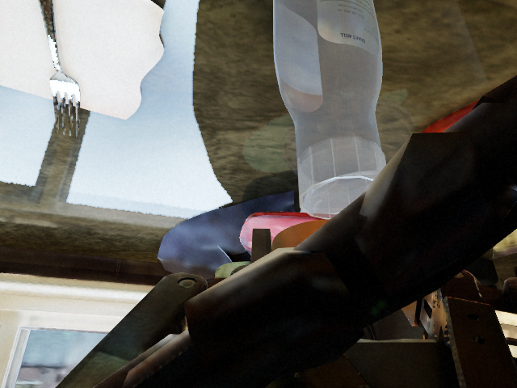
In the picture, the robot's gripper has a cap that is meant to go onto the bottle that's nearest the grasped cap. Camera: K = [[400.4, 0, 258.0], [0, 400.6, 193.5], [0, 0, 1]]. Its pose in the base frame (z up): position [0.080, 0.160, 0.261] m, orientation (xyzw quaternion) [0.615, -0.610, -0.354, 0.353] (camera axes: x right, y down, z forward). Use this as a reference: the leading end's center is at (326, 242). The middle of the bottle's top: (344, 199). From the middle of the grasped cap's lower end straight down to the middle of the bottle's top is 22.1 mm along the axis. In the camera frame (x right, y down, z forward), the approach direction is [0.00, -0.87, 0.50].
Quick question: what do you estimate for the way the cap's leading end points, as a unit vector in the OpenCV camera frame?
[0.01, -0.87, 0.50]

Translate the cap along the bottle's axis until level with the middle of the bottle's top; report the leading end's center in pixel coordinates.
(322, 196)

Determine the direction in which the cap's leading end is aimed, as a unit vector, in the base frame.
[0.00, 0.00, -1.00]

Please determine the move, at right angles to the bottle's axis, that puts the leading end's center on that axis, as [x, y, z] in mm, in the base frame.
[-2.8, -10.3, 0.0]

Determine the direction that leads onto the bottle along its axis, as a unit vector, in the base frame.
[0.00, 0.00, -1.00]

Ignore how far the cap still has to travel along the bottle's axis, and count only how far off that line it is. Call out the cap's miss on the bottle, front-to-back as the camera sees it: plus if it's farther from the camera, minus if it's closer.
-5 mm

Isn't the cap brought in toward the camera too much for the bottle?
Yes

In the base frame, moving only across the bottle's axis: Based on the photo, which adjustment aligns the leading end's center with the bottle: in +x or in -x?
-x

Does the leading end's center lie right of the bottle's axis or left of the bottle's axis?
Left

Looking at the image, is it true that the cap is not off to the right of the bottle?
Yes
